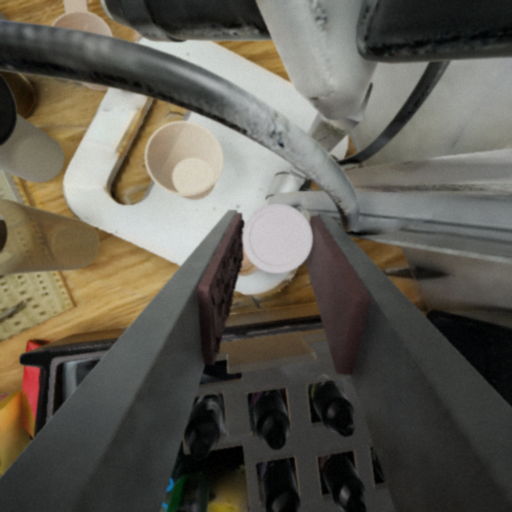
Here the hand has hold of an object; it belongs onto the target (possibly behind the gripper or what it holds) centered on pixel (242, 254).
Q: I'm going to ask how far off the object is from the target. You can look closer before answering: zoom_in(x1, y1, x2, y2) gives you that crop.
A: zoom_in(190, 180, 320, 310)
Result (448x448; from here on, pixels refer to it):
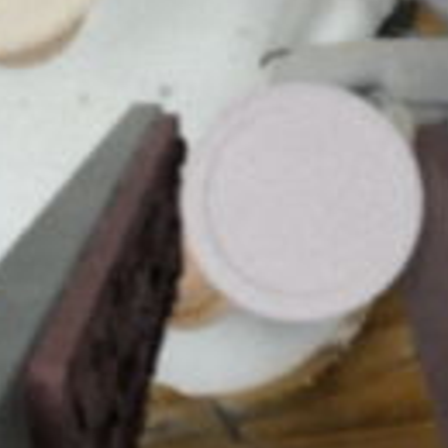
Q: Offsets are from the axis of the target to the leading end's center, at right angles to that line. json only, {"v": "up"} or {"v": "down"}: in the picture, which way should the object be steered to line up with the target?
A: {"v": "down"}
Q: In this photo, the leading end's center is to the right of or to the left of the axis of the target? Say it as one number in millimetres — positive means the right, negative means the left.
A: 11.0
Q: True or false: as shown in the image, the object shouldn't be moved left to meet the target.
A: False
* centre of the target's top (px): (180, 256)
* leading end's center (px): (298, 208)
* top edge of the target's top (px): (180, 179)
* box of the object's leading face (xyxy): [183, 95, 414, 323]
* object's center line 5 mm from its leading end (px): (301, 200)
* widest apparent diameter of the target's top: 154 px
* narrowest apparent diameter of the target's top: 150 px
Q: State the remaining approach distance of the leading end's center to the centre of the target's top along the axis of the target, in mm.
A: Unclear from nearly end-on: roughly 27 to 40 mm. A side view would help.
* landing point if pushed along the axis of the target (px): (258, 230)
